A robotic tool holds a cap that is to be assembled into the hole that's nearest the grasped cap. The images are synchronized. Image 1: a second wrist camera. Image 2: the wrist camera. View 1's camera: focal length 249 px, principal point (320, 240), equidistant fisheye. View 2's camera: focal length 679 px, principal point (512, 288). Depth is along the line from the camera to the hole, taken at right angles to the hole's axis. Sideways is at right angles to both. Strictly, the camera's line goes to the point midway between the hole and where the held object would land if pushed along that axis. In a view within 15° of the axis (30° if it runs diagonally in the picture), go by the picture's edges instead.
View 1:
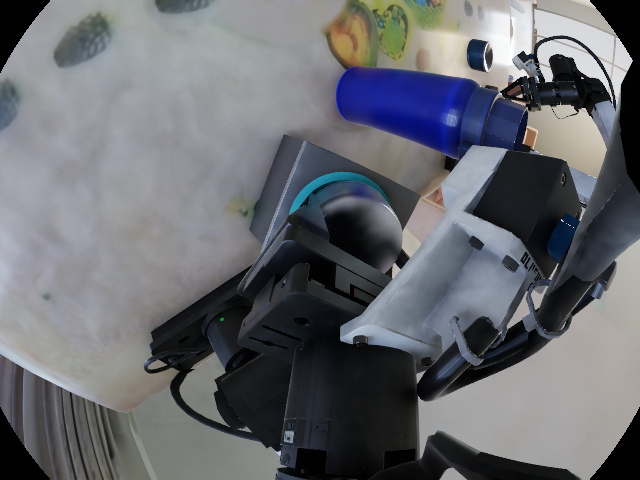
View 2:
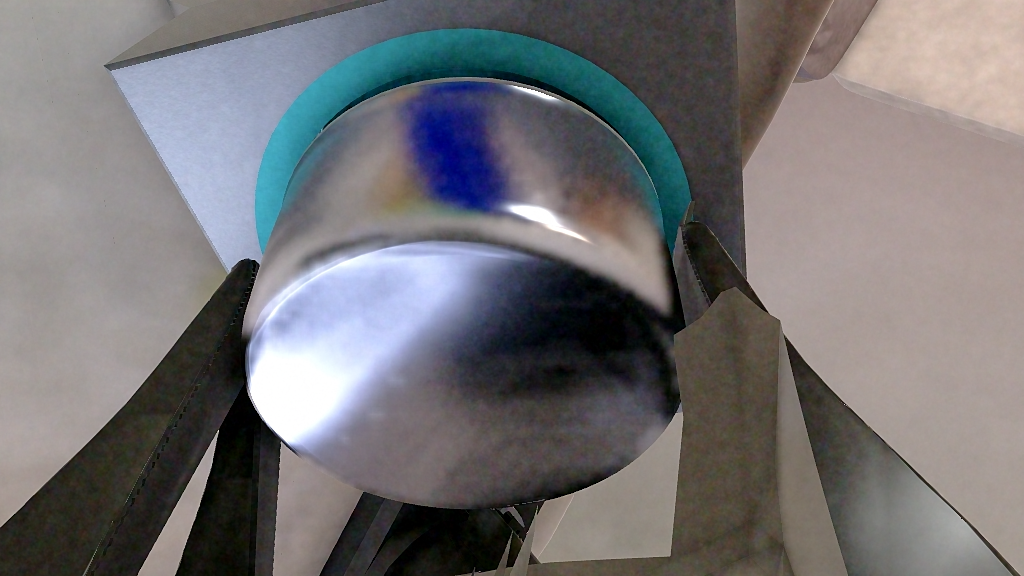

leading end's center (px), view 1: (346, 224)
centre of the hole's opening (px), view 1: (341, 225)
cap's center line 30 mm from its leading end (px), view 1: (353, 243)
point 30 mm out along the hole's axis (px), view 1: (349, 240)
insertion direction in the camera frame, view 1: [-0.10, -0.39, 0.92]
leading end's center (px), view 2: (474, 247)
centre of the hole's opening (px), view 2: (474, 250)
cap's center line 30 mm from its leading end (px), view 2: (468, 367)
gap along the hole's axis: 5.0 mm
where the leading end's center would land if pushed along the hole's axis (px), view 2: (475, 233)
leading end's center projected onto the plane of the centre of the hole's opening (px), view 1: (345, 222)
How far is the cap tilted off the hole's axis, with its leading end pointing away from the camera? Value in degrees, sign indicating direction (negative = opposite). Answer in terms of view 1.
-3.9
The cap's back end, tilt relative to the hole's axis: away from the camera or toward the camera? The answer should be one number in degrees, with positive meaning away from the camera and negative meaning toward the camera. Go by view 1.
+3.9
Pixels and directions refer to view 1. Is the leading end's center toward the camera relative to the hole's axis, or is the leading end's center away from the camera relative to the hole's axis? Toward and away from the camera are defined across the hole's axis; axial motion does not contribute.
toward
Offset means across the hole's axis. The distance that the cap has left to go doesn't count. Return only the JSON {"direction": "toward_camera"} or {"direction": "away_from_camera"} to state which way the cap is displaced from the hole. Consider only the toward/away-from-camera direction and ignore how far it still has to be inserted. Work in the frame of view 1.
{"direction": "toward_camera"}
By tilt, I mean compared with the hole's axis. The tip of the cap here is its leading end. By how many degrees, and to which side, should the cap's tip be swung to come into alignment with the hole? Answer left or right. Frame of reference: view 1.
4.6 degrees, left
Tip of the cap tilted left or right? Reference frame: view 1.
Right
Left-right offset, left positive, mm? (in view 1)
-3.8 mm
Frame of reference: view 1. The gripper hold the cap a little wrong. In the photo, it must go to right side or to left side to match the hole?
Left side
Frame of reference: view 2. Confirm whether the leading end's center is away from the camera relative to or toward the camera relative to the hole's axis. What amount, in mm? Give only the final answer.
toward, 4.0 mm
